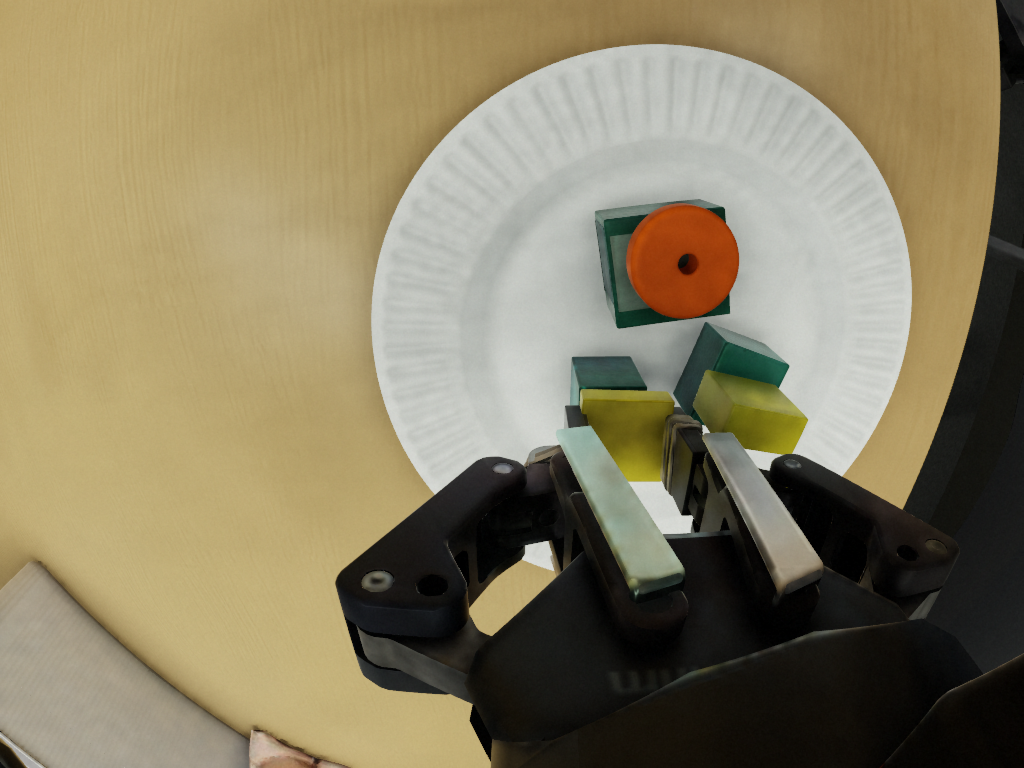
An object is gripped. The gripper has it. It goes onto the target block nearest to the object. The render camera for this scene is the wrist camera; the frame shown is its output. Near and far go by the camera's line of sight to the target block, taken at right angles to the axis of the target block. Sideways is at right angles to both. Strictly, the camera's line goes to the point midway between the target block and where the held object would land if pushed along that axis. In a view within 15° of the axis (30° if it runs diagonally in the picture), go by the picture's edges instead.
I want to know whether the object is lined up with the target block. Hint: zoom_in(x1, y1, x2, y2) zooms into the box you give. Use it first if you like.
zoom_in(550, 360, 710, 520)
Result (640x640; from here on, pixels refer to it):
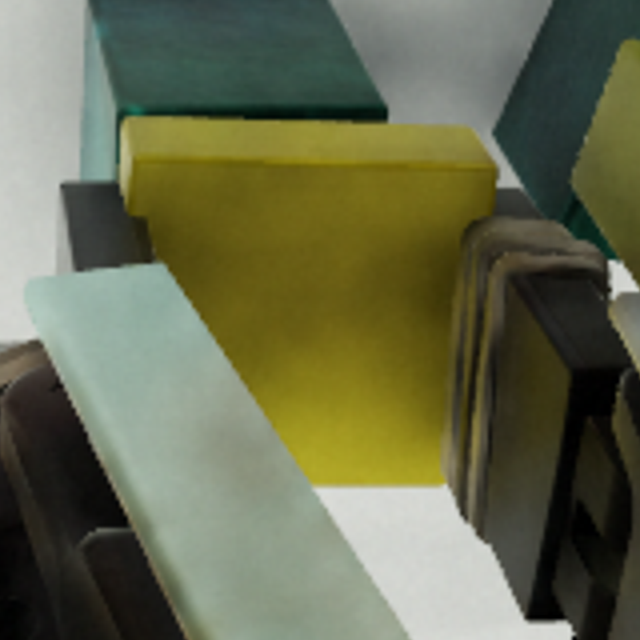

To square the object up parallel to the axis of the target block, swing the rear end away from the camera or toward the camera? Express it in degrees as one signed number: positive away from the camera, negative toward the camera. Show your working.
If it were straight, the object would be seen about 33° from end-on
It's seen about 28° from end-on
Its rear end leans 33 - 28 = 5° toward the camera, so its leading end points away from the camera
So: 5

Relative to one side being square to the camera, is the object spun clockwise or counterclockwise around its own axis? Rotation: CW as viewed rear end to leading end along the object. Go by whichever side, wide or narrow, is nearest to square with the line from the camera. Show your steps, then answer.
Across its leading end, its midline runs from (109, 279) to (451, 285)
Square to the camera, that would run from (119, 342) to (446, 221)
So it's rolled about 24° clockwise
So: clockwise

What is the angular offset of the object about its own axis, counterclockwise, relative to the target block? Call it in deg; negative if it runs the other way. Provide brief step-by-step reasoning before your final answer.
Across its leading end, its midline runs from (109, 279) to (451, 285)
Matched to the target block, that would run from (109, 284) to (452, 280)
So it's rolled about 2° clockwise
So: -2

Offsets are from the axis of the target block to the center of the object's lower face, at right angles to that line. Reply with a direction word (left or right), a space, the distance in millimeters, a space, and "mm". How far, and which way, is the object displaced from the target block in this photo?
right 3.6 mm

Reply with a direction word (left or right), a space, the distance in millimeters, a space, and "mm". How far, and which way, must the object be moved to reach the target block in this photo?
left 3.6 mm
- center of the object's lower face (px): (283, 282)
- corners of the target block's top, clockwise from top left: (117, 110), (393, 106), (351, 441), (99, 449)
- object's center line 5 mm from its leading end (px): (292, 308)
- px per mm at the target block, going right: 11.1
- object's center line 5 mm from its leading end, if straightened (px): (293, 312)
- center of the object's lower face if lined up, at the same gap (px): (247, 301)
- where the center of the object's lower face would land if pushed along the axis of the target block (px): (277, 266)
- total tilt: 5°
